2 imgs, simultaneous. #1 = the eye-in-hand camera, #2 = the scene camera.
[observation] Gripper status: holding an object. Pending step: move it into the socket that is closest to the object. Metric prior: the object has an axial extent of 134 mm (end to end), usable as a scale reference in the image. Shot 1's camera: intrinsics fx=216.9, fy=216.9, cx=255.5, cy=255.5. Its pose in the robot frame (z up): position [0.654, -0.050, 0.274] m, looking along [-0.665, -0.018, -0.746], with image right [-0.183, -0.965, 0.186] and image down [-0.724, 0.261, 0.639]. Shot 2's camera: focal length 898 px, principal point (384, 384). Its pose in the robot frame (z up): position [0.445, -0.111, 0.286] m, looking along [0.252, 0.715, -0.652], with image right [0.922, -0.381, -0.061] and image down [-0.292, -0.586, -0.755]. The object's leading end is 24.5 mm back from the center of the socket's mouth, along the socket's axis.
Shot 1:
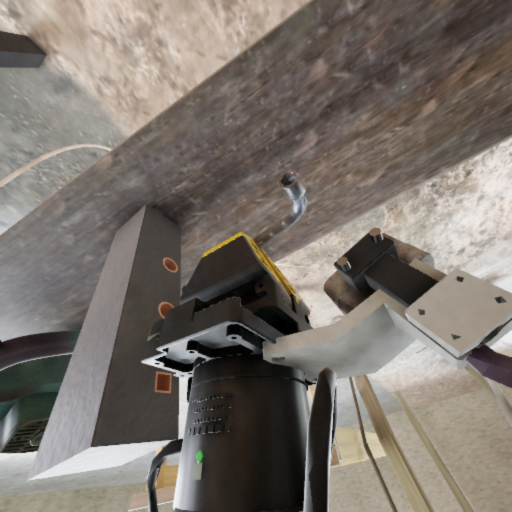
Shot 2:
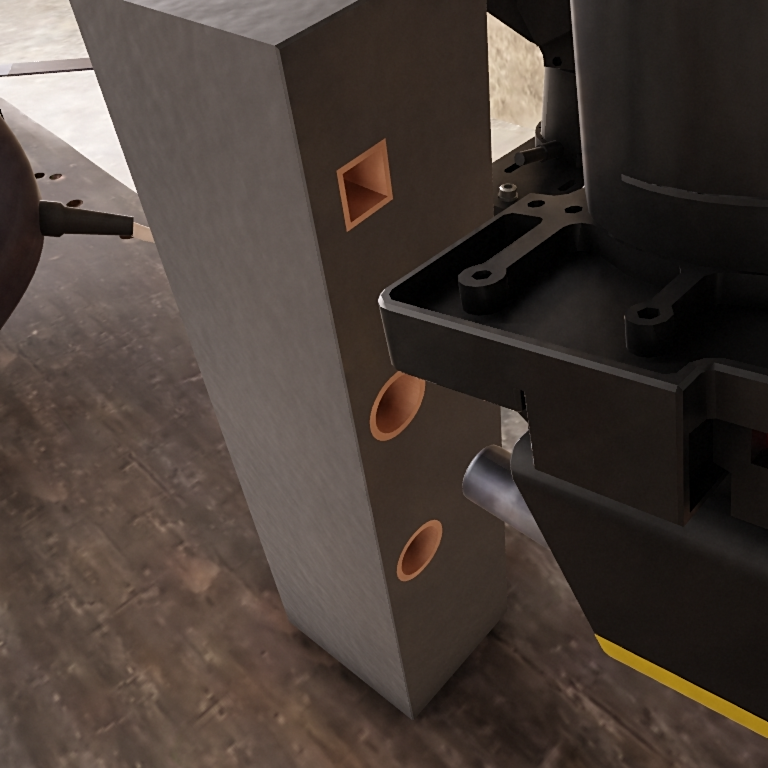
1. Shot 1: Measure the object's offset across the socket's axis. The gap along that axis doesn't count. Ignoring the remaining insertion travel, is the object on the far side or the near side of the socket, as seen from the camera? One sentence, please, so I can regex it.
It is on the far side.
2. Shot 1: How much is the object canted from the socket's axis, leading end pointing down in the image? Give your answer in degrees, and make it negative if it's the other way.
+1
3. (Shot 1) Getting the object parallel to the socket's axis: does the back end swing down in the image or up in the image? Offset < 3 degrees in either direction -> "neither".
neither
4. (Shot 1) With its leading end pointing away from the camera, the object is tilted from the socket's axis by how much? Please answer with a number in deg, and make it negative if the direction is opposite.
-1
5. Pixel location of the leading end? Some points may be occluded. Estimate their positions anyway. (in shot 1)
(187, 292)
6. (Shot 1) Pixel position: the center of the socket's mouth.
(167, 311)
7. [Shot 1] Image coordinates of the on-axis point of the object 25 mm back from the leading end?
(207, 278)
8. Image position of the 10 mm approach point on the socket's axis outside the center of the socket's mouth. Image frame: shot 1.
(175, 306)
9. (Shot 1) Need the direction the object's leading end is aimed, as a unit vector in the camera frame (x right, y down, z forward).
[-0.78, 0.56, 0.26]
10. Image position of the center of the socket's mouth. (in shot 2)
(398, 403)
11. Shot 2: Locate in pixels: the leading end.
(479, 470)
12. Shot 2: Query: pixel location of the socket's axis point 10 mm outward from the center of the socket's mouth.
(430, 421)
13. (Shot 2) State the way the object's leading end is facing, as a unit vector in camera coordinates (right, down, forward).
[-0.75, -0.42, 0.52]
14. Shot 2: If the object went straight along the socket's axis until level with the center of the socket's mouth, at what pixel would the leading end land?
(398, 423)
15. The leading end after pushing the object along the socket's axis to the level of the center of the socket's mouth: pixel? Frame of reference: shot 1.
(168, 305)
